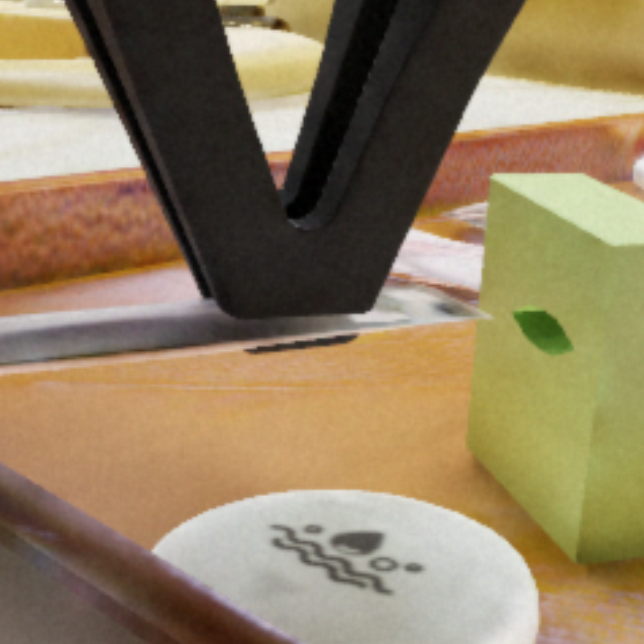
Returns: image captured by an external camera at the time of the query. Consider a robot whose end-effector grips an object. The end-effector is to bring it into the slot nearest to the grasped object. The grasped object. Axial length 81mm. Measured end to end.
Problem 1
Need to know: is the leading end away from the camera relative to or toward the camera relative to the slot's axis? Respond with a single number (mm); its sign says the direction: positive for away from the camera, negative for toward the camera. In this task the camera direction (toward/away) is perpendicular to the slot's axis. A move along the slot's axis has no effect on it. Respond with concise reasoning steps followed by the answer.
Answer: Leading end at (461, 299), slot at (541, 329)
Gap along the axis ≈ 12.2 mm
Pushed straight in, it lands at (550, 295)
Its miss has a component of 10.7 px toward the camera
Scale that way ≈ 3.56 px/mm
Offset = 10.7 / 3.56 = 3.0 mm
So: -3.0

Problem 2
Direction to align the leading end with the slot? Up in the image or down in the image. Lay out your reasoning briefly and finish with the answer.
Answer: Leading end at (461, 299), slot at (541, 329)
Gap along the axis ≈ 12.2 mm
Pushed straight in, it lands at (550, 295)
Its miss has a component of 33.6 px up in the image
Scale that way ≈ 7.83 px/mm
Offset = 33.6 / 7.83 = 4.3 mm
So: down

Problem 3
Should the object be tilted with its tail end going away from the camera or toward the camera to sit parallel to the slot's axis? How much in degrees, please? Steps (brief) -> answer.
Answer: If it were straight, the object would be seen about 67° from end-on
It's seen about 61° from end-on
Its tail end leans 67 - 61 = 6° toward the camera, so its leading end points away from the camera
So: away, 6°

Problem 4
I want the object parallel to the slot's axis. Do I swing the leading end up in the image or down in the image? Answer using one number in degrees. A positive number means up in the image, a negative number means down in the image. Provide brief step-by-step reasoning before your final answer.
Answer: Leading end at (461, 299)
50 mm back along its center line: (49, 340)
If it were straight, that would be at (41, 321)
The difference has a component of 19.7 px down in the image
At about 9.28 px/mm, that's 19.7 / 9.28 = 2.1 mm
Its tail end leans asin(2.1 / 50) = 2° that way, so its leading end points up in the image
So: -2
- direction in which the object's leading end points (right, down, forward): [0.90, -0.09, 0.44]
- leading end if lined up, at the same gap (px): (453, 334)
